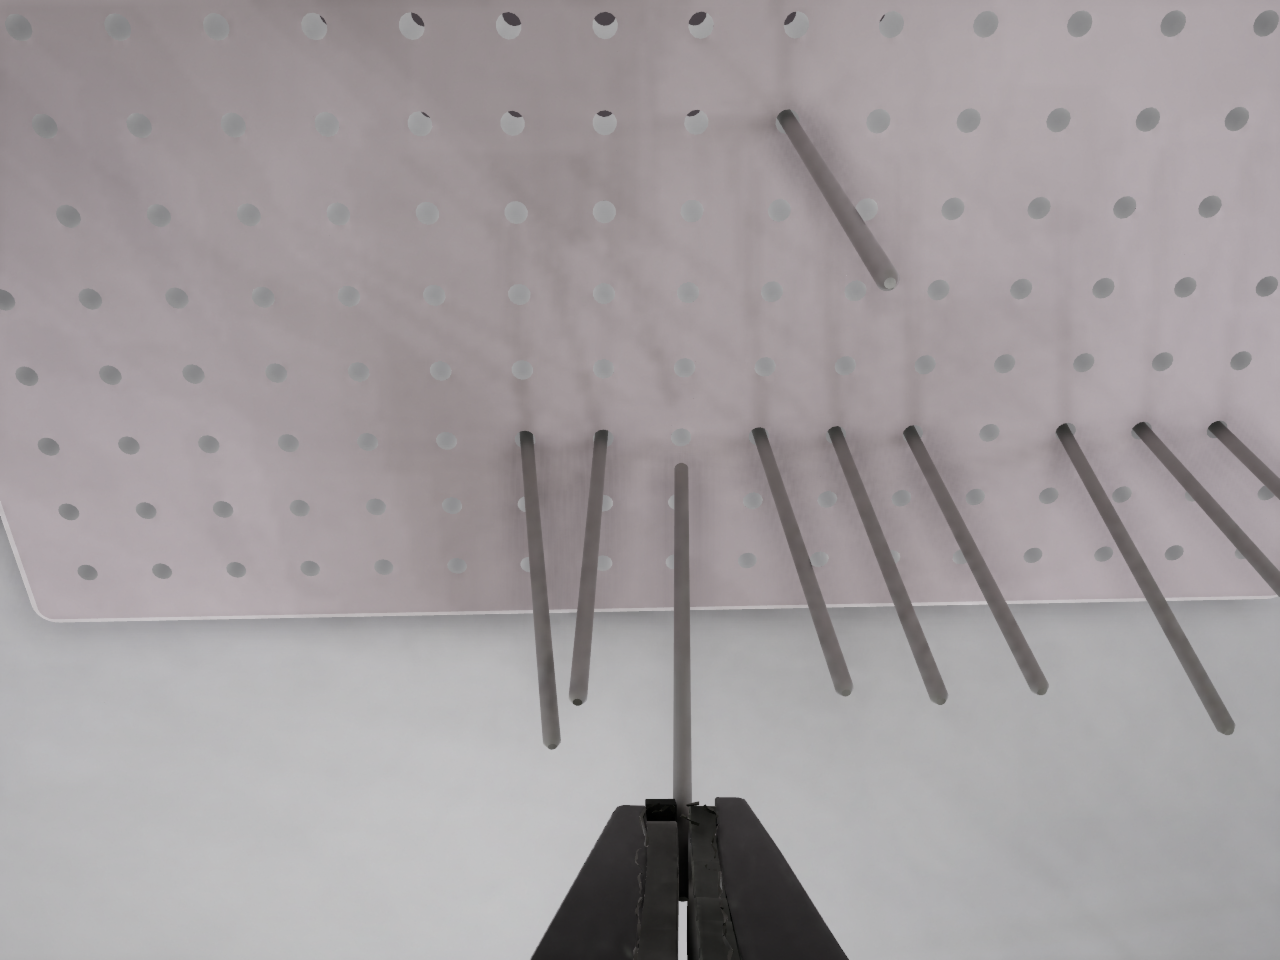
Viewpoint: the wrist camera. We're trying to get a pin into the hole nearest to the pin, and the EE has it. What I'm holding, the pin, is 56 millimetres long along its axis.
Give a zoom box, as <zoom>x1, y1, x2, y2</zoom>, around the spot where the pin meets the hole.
<zoom>470, 320, 780, 630</zoom>
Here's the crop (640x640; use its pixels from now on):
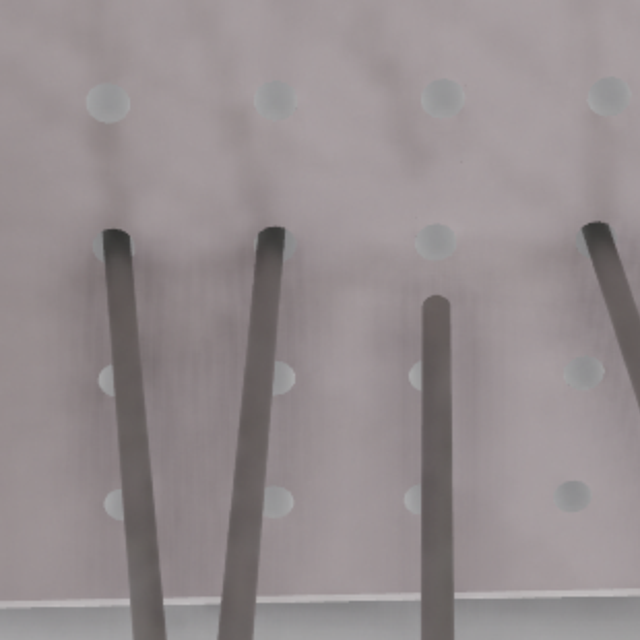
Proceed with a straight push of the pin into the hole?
No. Swing the pin's back end 5° to the right and 9° toward the viewer, pivoting on its leading end. Then push it straight in.
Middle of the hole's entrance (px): (436, 242)
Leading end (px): (436, 300)
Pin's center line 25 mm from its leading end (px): (437, 620)
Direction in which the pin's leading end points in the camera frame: [0.03, -0.66, 0.76]
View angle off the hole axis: 30°
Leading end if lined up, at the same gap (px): (443, 300)
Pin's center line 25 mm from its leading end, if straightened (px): (470, 560)
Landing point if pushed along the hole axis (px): (428, 242)
